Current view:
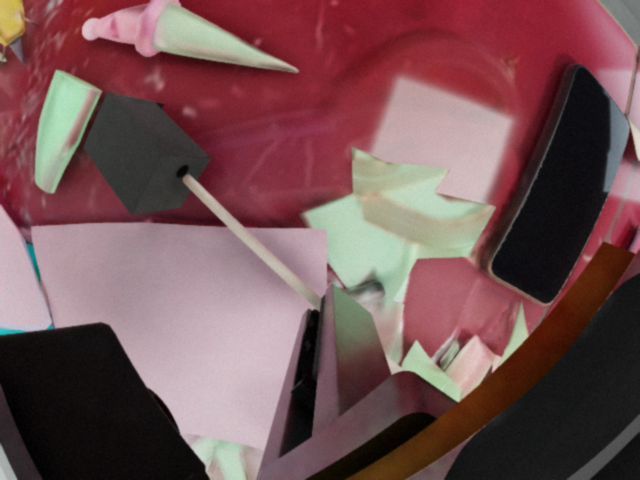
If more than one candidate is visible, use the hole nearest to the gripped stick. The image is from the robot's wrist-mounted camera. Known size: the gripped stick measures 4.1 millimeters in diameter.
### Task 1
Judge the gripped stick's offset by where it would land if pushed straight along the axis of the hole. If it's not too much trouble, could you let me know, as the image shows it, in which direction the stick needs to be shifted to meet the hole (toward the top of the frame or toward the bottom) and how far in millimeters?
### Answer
Toward the top of the frame, 0.7 mm
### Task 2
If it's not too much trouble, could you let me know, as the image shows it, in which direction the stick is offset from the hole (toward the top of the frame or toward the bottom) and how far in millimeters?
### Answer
Toward the bottom of the frame, 0.7 mm
